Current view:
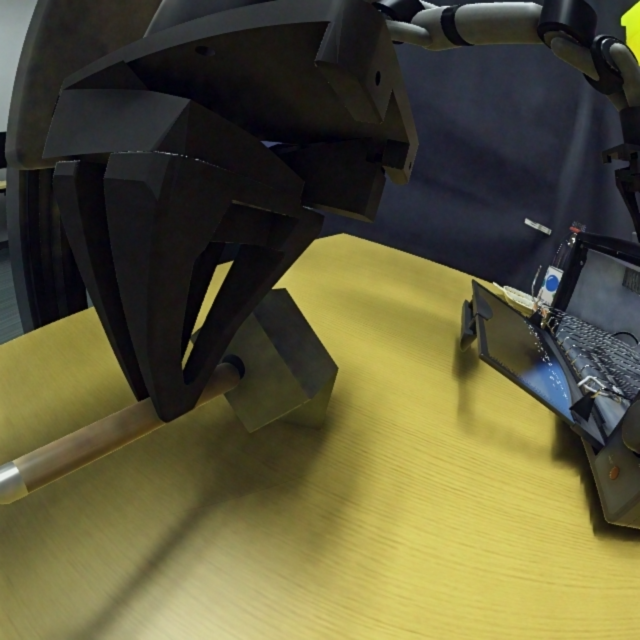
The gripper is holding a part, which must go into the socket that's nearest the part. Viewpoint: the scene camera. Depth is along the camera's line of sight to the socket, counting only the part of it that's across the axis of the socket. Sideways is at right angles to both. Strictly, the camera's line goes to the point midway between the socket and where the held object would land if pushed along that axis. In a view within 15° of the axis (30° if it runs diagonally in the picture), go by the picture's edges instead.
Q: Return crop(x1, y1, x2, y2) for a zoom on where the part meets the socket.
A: crop(180, 320, 280, 420)
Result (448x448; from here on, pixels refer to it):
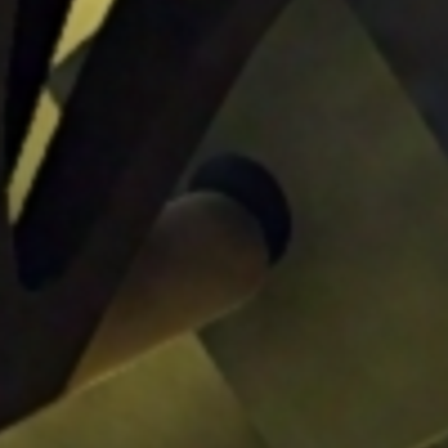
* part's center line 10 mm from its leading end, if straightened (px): [170, 272]
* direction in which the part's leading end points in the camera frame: [0.31, -0.13, 0.94]
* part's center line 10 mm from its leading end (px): [168, 273]
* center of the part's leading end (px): [226, 243]
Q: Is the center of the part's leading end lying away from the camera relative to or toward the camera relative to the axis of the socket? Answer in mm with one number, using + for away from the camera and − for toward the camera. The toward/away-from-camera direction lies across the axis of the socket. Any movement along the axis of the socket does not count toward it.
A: +1
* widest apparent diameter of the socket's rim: 126 px
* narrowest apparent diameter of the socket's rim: 100 px
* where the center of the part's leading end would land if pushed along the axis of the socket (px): [238, 237]
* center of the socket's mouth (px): [237, 214]
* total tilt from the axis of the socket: 1°
